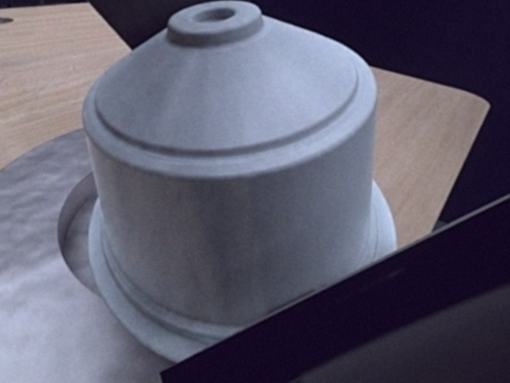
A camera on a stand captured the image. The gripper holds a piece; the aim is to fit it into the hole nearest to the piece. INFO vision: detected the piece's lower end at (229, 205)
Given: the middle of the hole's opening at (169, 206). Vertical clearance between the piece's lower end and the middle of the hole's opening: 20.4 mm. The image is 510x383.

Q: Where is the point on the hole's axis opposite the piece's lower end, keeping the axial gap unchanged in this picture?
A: (170, 147)

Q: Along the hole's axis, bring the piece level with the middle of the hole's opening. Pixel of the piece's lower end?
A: (218, 270)

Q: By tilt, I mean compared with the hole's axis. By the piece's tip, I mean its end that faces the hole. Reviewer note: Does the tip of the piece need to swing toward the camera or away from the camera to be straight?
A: The tip needs to swing 8° toward the camera.

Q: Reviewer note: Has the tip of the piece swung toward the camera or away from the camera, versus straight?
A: The tip has swung 8° away from the camera.

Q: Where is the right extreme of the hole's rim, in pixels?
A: (274, 216)

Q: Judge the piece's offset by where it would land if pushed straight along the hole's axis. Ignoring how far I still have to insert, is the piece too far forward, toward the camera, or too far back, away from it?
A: It's too far forward.

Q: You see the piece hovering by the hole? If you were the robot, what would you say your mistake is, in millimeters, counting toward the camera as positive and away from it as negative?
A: +19 mm

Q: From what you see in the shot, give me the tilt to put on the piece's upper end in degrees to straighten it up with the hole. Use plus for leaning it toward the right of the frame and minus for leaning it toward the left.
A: 10°

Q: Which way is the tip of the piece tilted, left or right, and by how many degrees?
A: Right, 10 degrees

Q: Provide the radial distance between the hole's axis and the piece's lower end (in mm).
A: 23
